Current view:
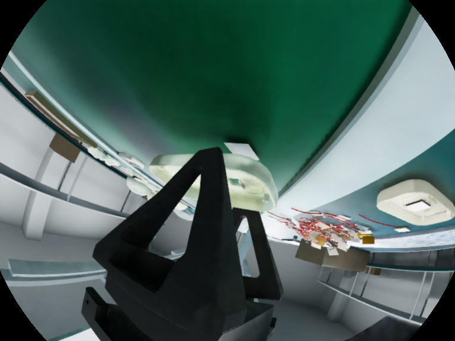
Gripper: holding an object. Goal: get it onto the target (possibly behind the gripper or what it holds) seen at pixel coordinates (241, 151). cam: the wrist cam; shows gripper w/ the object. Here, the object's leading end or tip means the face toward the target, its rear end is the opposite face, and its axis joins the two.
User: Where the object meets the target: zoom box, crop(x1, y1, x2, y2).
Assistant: crop(100, 30, 300, 230)
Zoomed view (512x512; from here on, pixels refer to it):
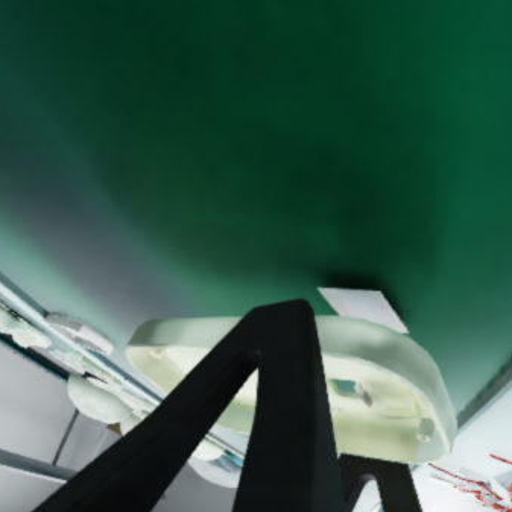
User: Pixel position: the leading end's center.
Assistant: (281, 372)
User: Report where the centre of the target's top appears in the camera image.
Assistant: (363, 311)
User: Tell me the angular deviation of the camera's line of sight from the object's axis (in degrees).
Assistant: 67
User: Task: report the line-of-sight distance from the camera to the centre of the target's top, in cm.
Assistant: 13.6 cm
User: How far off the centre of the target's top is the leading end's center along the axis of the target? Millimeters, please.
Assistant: 28 mm
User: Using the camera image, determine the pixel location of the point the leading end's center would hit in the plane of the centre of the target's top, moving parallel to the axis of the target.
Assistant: (318, 289)
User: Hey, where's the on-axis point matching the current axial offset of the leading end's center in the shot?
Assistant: (330, 393)
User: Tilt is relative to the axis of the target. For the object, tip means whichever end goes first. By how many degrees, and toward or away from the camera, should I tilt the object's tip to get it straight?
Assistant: 9 degrees, toward the camera.
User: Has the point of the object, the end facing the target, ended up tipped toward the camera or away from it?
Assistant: Away from it
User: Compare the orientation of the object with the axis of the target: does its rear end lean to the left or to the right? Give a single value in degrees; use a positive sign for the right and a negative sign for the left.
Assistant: 1
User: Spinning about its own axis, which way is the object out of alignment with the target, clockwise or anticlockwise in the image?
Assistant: It's out clockwise.
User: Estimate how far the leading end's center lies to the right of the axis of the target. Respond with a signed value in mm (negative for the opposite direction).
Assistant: -15
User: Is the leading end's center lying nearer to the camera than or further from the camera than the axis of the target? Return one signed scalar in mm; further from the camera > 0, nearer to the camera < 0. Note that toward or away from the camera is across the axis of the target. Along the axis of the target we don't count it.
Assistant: -2
